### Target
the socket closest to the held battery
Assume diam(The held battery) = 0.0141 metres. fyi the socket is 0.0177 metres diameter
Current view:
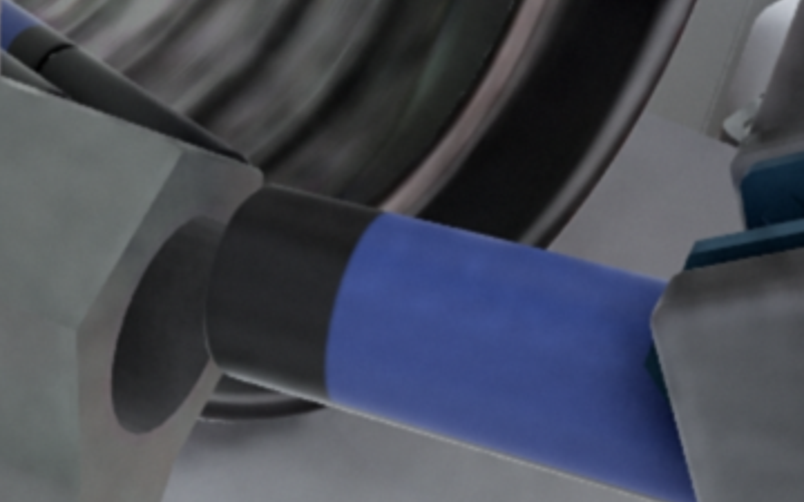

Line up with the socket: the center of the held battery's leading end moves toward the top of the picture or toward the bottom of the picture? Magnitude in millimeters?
down, 5.1 mm
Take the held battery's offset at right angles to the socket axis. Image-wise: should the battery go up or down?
Down
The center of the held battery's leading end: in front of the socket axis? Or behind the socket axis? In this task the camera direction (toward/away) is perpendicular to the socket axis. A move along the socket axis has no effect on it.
in front
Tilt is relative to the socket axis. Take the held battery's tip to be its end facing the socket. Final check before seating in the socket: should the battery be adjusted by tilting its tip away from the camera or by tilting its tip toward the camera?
It should be adjusted by tilting its tip 2° toward the camera.
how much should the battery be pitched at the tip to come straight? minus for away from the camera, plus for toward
+2°
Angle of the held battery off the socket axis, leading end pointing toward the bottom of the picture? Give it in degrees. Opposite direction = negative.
5
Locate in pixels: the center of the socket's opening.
(176, 326)
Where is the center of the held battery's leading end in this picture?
(231, 275)
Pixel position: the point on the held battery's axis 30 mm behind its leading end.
(634, 384)
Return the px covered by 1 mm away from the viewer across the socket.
5.4
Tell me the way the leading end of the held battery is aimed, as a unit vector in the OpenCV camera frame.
[-0.91, -0.29, 0.28]
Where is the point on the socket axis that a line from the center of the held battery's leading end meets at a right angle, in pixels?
(221, 344)
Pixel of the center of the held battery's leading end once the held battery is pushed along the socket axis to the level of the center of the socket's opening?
(184, 257)
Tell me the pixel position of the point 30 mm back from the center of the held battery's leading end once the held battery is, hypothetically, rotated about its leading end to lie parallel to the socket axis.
(621, 425)
